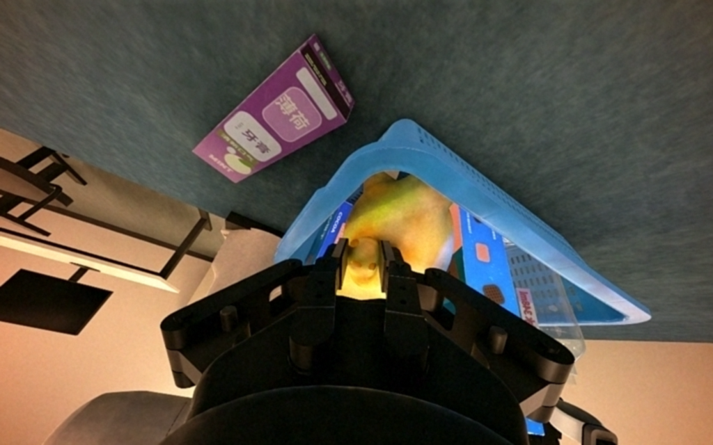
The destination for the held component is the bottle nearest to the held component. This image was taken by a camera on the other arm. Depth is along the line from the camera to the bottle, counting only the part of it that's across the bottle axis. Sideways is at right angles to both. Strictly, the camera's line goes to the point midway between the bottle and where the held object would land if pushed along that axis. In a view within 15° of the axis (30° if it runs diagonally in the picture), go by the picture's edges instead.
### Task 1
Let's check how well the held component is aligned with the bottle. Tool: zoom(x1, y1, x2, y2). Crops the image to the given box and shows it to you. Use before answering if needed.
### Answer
zoom(500, 325, 620, 445)
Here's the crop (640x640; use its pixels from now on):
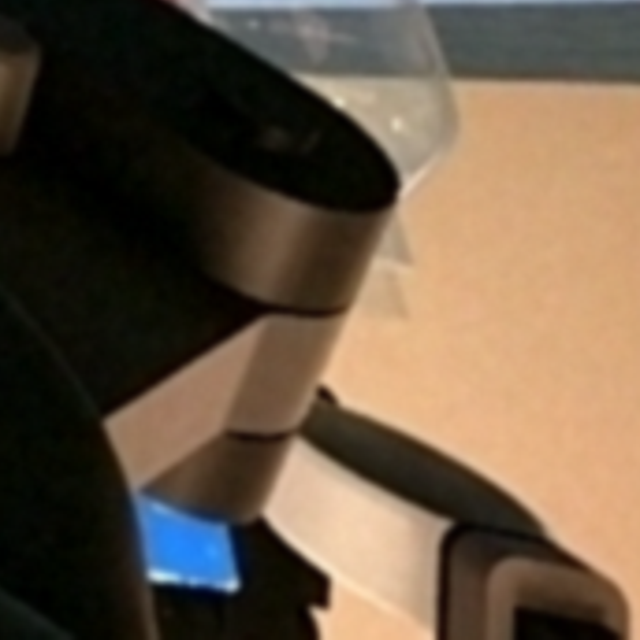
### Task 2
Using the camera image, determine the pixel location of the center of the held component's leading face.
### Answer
(399, 462)
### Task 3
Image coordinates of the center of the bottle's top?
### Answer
(299, 301)
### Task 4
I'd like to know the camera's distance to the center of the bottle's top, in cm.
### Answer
31.7 cm
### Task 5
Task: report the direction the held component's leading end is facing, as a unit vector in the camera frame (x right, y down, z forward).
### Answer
[0.20, -0.97, 0.15]
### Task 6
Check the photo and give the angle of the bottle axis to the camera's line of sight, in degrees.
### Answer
86
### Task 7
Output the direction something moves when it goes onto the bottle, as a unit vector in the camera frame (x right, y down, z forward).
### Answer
[0.20, -0.82, 0.54]
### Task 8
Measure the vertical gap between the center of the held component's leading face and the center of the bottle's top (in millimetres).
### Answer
20.4
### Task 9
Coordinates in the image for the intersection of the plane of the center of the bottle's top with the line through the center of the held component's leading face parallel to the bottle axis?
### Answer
(357, 315)
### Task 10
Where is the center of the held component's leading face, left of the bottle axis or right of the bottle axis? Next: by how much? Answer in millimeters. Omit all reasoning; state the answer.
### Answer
7.5 mm right
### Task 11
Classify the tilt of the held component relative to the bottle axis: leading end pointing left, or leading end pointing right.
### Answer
Right
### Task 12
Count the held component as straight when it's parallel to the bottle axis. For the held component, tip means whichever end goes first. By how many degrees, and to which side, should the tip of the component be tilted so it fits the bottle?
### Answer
16° to the left
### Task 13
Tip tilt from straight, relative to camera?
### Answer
19° toward the camera.
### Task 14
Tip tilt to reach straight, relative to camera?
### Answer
19° away from the camera.
